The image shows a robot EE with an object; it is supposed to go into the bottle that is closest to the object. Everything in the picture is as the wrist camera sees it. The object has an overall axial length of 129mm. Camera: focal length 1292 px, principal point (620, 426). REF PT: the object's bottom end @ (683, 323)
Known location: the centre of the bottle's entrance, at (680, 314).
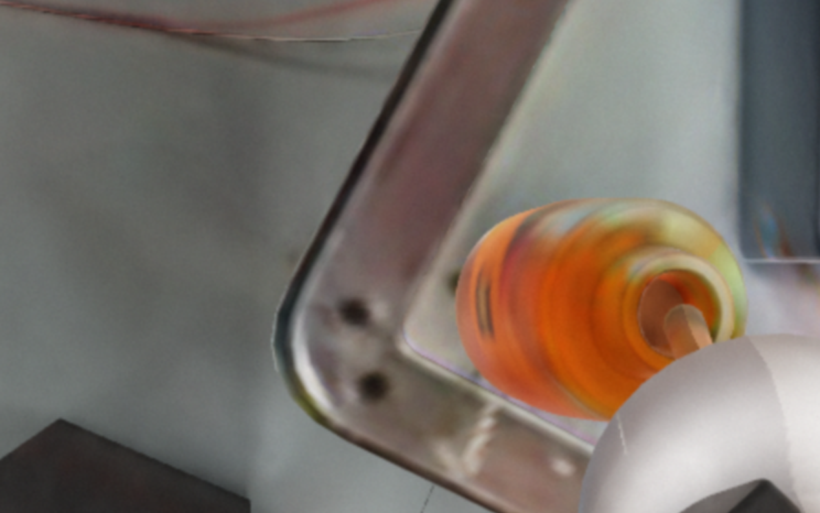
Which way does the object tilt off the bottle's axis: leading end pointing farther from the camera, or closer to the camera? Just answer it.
farther

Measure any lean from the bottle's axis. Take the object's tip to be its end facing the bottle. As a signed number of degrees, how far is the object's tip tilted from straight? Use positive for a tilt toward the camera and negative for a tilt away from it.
-13°

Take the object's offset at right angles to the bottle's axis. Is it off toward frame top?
No

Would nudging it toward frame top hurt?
No

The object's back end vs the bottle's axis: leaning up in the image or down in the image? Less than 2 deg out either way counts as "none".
down

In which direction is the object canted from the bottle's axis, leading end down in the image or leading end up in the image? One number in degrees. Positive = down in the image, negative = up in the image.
-10

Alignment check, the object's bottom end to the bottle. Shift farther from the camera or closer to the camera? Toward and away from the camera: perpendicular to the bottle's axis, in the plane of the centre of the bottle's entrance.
farther

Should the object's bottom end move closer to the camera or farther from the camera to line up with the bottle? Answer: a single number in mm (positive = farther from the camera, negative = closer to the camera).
1.7

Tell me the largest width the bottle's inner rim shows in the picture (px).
88

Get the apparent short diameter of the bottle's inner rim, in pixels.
80

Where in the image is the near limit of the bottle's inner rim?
(638, 311)

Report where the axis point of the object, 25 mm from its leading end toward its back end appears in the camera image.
(699, 357)

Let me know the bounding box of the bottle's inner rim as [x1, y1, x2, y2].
[639, 270, 720, 358]

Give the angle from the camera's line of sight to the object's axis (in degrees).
12

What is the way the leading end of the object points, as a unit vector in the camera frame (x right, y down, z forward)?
[-0.05, -0.27, 0.96]

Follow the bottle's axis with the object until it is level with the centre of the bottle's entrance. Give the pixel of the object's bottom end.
(670, 323)
